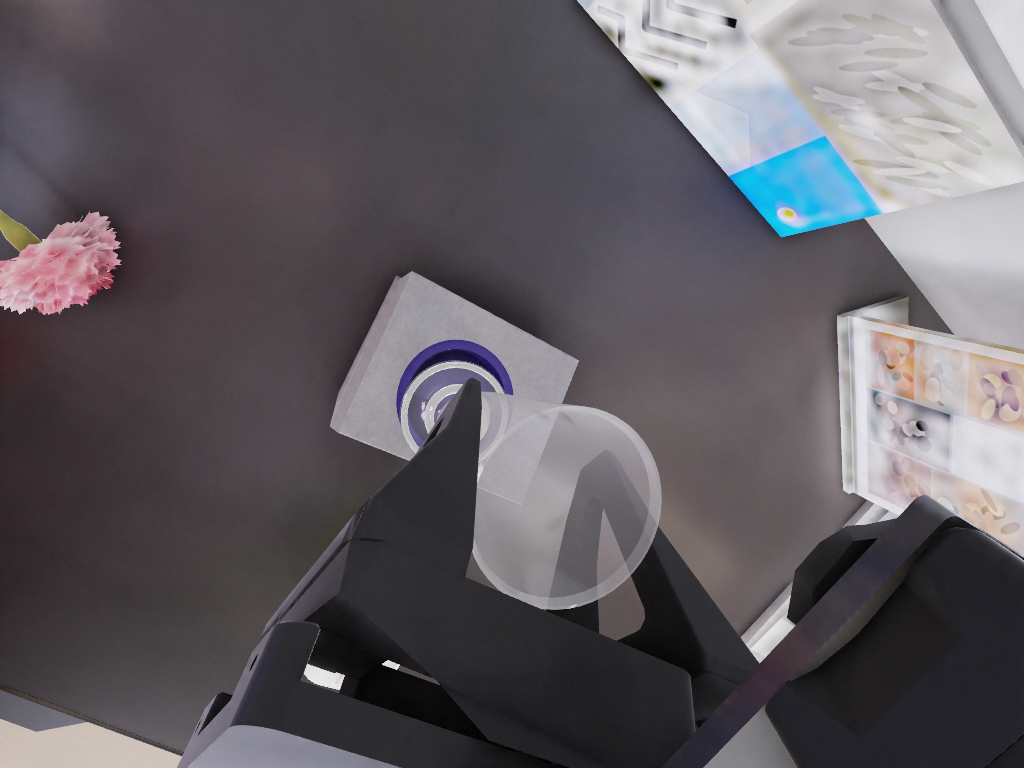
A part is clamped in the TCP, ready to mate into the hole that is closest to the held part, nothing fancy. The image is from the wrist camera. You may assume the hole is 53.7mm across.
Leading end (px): (455, 415)
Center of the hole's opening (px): (457, 401)
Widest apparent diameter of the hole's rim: 104 px
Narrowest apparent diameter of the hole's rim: 98 px
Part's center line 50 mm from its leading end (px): (477, 433)
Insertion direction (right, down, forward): [-0.41, -0.02, 0.91]
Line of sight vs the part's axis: 13°
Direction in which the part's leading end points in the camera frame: [-0.28, -0.09, 0.96]
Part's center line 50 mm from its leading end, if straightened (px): (494, 423)
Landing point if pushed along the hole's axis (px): (444, 412)
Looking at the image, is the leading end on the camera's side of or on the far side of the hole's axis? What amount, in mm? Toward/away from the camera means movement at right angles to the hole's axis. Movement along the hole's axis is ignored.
Camera's side, 6 mm
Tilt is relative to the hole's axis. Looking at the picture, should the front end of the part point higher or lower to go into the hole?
lower
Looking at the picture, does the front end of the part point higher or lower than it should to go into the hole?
higher
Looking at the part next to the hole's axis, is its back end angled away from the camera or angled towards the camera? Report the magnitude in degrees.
Towards, 7°
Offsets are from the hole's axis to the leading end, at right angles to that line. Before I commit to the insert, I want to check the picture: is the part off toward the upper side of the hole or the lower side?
It's off toward the lower side in the picture.
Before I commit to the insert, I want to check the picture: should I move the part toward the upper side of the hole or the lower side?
Move it toward the upper side in the picture.
